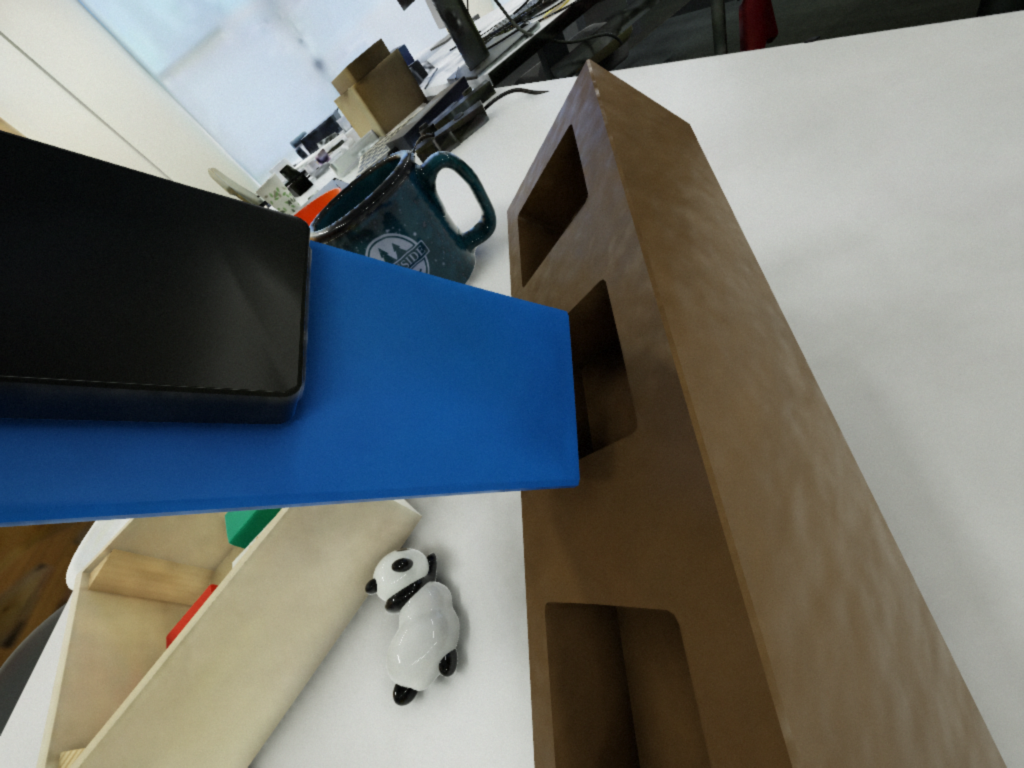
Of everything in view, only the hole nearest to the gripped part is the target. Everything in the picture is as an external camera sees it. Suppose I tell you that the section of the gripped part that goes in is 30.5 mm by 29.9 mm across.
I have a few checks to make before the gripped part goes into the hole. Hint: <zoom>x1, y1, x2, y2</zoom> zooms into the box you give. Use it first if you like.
<zoom>180, 90, 810, 720</zoom>
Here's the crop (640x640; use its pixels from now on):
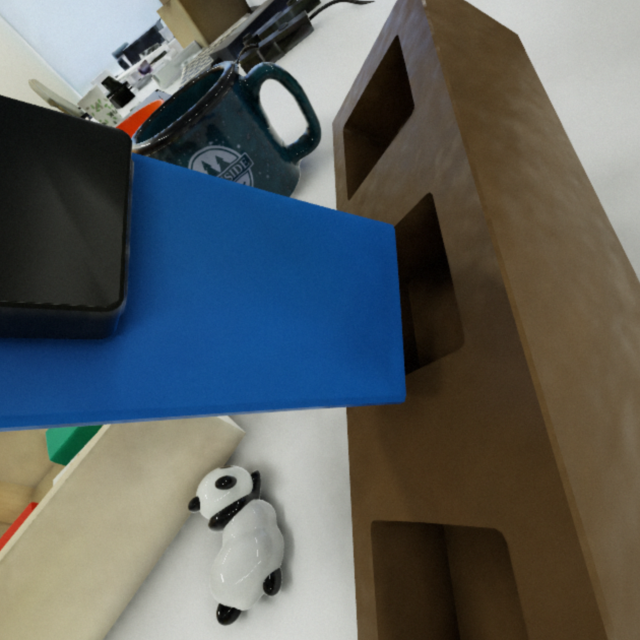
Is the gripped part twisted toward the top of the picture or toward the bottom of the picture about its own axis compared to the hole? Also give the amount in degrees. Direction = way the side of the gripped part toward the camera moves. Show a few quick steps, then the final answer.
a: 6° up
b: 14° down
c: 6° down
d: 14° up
Across its leading end, its midline runs from (347, 246) to (352, 402)
Matched to the hole, that would run from (337, 253) to (364, 399)
So it's rolled about 14° toward the bottom of the picture
Answer: b
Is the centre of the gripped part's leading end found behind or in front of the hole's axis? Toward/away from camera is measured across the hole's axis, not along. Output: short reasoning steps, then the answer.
Leading end at (349, 320), hole at (394, 298)
Gap along the axis ≈ 11.6 mm
Pushed straight in, it lands at (399, 329)
Its miss has a component of 11.1 px toward the viewer
Scale that way ≈ 2.61 px/mm
Offset = 11.1 / 2.61 = 4.3 mm
Answer: in front
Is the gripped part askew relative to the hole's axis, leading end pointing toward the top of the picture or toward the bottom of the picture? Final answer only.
up
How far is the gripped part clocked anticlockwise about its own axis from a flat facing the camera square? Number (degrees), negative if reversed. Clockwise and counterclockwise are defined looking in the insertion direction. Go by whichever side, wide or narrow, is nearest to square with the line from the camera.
+12
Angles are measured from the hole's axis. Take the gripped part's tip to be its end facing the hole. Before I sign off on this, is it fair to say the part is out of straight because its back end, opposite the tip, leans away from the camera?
No
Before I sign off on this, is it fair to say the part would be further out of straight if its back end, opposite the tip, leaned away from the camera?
No
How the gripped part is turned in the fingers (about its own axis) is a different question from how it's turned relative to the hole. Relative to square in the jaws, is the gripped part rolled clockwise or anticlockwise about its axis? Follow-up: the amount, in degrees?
clockwise, 15°
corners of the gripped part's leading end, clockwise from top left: (311, 266), (396, 218), (408, 404), (312, 400)
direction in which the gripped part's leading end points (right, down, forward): [0.84, 0.10, 0.53]
